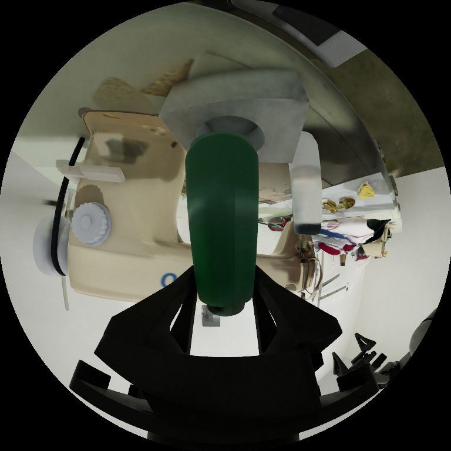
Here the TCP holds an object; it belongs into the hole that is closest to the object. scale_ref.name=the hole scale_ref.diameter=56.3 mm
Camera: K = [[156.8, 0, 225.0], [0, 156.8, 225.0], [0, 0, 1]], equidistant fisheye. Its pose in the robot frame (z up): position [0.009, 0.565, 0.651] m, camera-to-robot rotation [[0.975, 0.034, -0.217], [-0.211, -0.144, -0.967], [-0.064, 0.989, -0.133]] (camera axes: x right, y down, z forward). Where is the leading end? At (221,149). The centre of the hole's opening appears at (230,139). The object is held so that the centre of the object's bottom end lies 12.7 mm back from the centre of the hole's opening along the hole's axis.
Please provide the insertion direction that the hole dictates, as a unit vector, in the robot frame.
[0.00, 0.00, -1.00]

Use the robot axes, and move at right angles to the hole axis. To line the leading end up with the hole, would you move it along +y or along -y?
-y

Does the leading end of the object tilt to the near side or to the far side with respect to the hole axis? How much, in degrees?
Near side, 4°

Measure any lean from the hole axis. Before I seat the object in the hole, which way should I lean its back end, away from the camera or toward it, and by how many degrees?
Toward the camera, by 4 degrees.

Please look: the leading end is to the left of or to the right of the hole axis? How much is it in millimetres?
Left, 6 mm

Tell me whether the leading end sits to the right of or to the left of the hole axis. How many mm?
Left, 6 mm

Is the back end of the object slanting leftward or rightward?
It slants rightward.

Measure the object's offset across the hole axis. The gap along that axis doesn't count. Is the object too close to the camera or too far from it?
Too close

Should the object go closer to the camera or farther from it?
Farther

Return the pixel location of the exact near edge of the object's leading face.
(222,130)

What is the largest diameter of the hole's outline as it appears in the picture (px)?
69 px

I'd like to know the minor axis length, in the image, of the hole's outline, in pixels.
42 px

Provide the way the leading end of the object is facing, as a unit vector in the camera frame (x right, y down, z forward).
[-0.03, -1.00, 0.06]

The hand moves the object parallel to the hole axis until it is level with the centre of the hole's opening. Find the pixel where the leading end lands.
(222,137)
